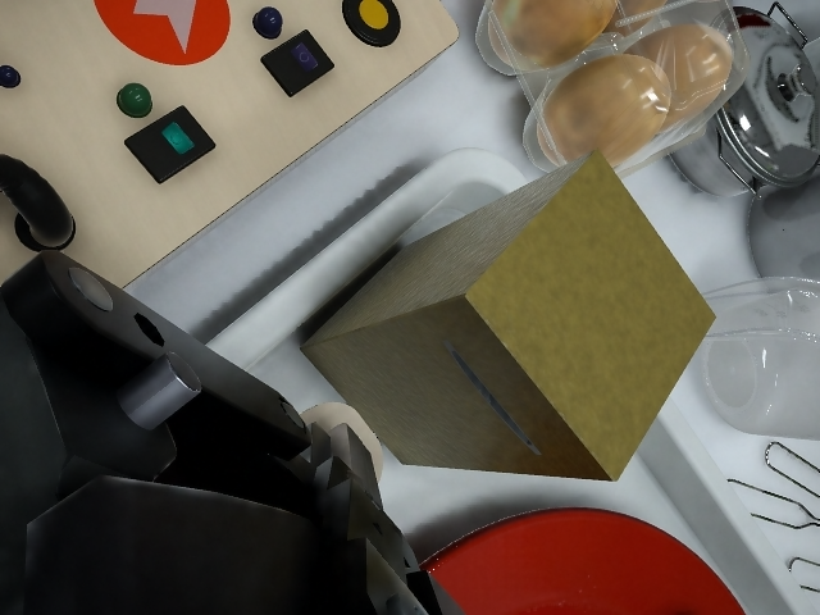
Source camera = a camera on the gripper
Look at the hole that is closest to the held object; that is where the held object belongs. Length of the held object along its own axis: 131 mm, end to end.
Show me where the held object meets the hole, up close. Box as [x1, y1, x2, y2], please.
[280, 260, 600, 580]
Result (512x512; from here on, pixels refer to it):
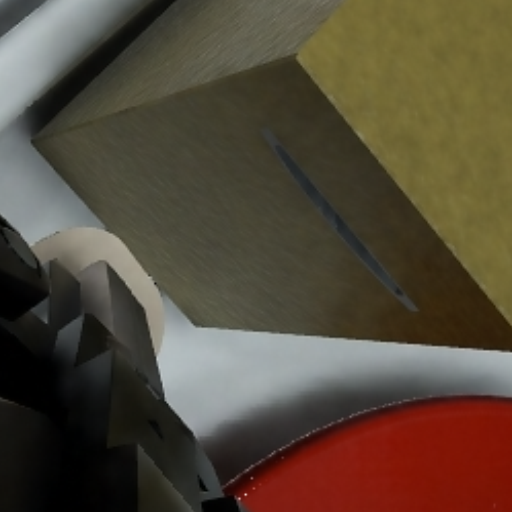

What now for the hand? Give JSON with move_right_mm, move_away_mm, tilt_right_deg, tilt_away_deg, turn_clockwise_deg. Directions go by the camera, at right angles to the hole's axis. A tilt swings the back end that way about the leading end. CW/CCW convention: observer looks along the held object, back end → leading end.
{"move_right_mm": 20.0, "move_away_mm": -20.8, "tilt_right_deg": 3, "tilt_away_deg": 4, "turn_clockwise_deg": 0}

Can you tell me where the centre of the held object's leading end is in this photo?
(137, 263)

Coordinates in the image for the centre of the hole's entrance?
(336, 222)

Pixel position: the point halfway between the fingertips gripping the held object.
(72, 319)

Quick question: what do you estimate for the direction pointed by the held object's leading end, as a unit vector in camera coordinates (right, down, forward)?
[0.63, -0.57, 0.53]

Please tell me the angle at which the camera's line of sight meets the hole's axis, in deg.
63 degrees

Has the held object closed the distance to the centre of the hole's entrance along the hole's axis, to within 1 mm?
no

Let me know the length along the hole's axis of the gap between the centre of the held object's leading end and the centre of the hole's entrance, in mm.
19.3 mm

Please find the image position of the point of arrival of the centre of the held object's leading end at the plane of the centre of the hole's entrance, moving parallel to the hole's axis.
(208, 184)
